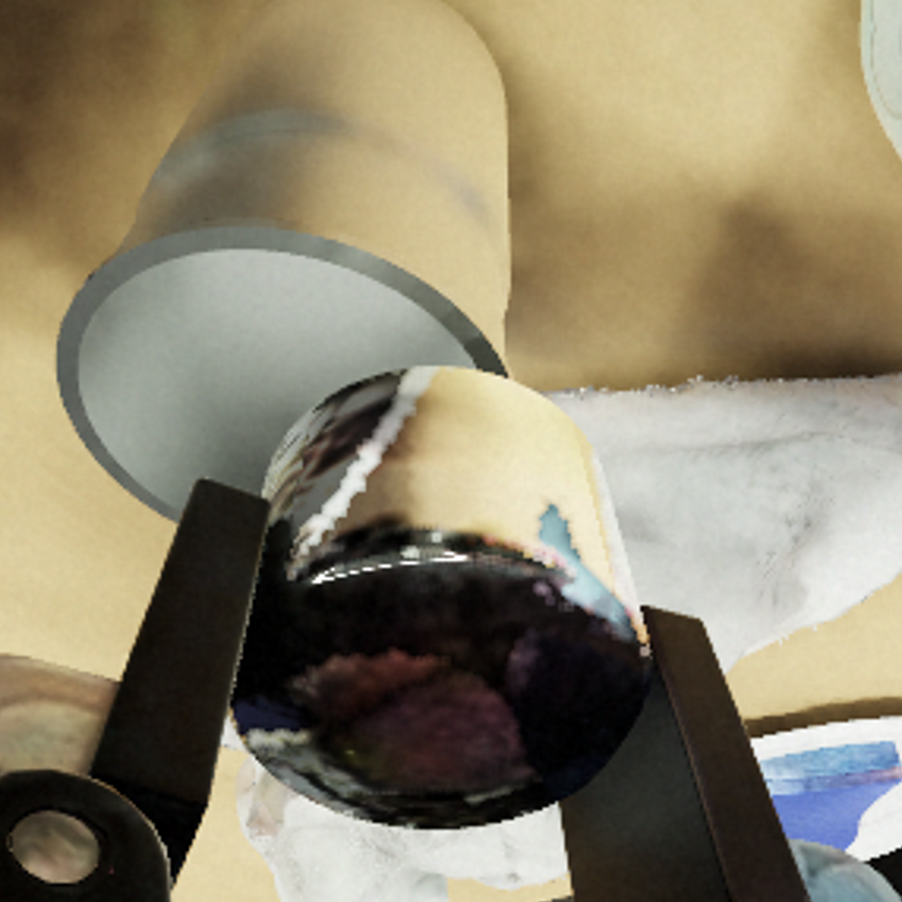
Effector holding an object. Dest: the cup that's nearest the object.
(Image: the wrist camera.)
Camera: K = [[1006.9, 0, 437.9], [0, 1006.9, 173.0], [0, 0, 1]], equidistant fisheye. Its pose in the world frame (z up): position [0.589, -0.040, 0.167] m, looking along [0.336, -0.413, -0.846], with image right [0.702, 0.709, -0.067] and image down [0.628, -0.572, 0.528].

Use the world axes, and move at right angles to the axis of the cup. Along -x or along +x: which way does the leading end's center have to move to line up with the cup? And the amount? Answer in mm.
-x, 13.5 mm
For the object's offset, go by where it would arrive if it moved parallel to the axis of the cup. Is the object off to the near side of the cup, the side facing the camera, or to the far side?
near
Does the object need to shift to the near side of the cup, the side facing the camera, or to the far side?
far
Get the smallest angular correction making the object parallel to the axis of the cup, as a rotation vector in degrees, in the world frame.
[14, 9, 0]
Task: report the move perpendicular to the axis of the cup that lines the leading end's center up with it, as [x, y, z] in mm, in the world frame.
[-13.5, -14.6, 0.0]
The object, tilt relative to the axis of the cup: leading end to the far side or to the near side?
Far side
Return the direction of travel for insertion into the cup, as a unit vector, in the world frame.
[0.00, 0.00, -1.00]
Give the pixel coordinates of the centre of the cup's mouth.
[280, 418]
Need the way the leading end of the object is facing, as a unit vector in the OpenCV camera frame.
[0.00, -0.27, 0.96]
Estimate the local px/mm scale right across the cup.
8.2
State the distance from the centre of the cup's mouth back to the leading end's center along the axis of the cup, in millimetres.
14.0 mm
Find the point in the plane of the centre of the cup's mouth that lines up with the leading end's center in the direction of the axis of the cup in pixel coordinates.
[443, 424]
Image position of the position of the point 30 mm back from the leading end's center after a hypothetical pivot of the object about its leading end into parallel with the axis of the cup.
[412, 762]
